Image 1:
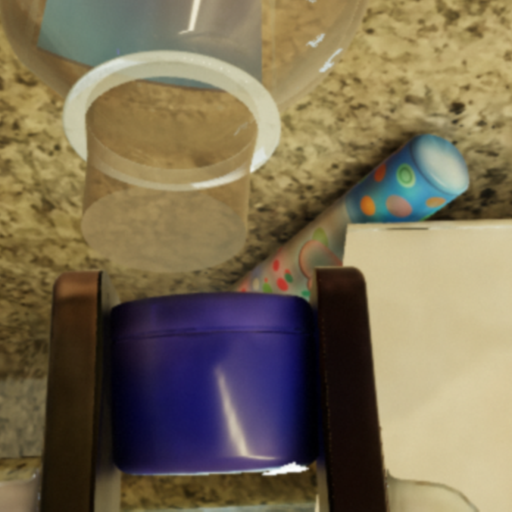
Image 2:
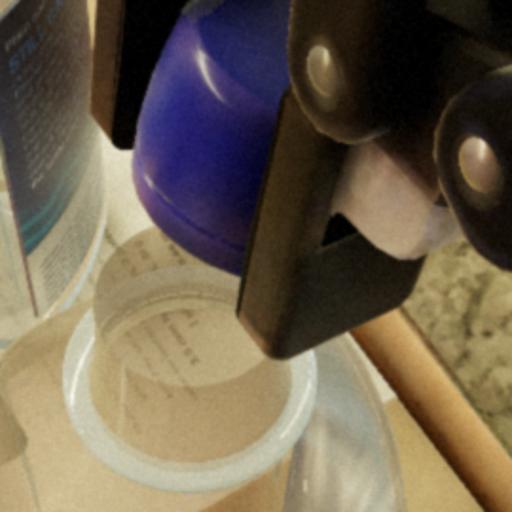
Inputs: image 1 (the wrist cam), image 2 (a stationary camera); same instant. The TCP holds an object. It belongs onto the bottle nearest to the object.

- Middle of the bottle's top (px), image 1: [163, 233]
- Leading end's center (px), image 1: [209, 306]
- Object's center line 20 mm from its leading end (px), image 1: [216, 455]
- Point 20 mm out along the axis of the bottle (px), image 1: [153, 372]
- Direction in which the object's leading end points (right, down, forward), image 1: [-0.04, -0.93, 0.36]
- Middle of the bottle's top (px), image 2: [191, 300]
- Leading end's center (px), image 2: [250, 198]
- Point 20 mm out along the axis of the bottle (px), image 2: [191, 200]
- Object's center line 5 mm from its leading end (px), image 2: [262, 166]
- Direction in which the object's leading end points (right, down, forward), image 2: [-0.33, 0.65, 0.68]
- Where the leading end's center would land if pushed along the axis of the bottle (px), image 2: [248, 222]
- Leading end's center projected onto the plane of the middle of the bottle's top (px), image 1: [210, 275]
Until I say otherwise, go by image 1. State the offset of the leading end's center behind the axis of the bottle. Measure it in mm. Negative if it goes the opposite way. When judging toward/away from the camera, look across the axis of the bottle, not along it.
11.2
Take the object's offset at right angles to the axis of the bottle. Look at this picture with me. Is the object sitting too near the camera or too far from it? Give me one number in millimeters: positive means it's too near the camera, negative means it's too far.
-11.2 mm
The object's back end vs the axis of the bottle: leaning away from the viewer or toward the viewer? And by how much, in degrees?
Away, 19.1 deg
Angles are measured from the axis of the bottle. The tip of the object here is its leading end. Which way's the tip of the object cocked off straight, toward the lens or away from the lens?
Toward
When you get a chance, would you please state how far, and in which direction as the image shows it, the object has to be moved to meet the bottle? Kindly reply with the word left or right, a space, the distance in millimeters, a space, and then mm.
left 7.1 mm
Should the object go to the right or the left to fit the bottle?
It should go to the left.
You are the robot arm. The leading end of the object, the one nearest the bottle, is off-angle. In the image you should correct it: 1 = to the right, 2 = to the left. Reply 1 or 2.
1
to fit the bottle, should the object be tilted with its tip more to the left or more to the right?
right
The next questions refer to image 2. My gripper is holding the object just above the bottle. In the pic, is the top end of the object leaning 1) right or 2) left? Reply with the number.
1
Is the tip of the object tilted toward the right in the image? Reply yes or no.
no
